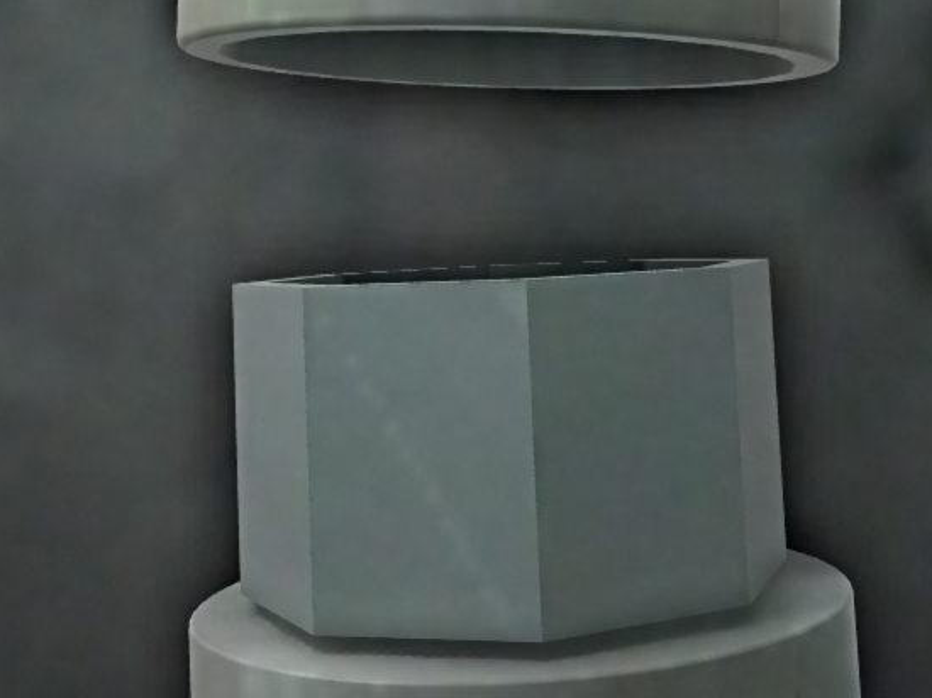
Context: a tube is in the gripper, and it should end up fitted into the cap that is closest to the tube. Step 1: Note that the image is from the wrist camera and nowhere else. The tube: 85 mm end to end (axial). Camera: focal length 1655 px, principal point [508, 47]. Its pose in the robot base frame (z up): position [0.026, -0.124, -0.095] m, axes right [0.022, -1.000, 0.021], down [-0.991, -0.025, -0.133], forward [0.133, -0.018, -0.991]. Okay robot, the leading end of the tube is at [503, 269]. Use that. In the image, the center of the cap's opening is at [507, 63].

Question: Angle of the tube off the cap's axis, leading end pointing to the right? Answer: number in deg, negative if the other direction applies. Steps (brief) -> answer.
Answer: Leading end at [503, 269]
10 mm back along its center line: [514, 498]
If it were straight, that would be at [497, 498]
The difference has a component of 17.9 px to the right
At about 22.67 px/mm, that's 17.9 / 22.67 = 0.8 mm
Its tail end leans asin(0.8 / 10) = 5° that way, so its leading end points to the left
Answer: -5
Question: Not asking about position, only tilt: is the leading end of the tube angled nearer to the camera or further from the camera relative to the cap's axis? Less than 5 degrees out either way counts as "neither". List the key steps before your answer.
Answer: If it were straight, the tube would be seen about 92° from end-on
It's seen about 91° from end-on
Its tail end leans 92 - 91 = 1° nearer to the camera, so its leading end points further from the camera
Answer: neither
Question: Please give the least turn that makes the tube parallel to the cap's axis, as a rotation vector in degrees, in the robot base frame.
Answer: [0, 0, -5]
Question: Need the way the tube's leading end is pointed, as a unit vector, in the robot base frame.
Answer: [1.00, 0.07, 0.02]
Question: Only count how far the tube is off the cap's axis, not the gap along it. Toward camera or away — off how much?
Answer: 1.6 mm away from the camera.
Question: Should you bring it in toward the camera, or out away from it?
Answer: In toward the camera
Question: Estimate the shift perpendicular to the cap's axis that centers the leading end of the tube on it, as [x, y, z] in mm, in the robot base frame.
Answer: [0.0, 0.1, 1.6]
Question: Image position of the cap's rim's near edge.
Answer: [508, 30]
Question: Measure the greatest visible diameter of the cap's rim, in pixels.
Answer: 575 px
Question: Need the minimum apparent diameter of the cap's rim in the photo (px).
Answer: 55 px
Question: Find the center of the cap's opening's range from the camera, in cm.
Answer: 7.3 cm
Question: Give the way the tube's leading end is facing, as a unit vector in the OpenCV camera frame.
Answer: [-0.05, -0.99, 0.11]
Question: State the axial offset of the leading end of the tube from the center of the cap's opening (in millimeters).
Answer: 9.1 mm
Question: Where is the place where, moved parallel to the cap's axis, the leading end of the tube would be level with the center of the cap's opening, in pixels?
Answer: [509, 66]
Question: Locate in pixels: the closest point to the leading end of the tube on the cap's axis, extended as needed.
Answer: [501, 270]
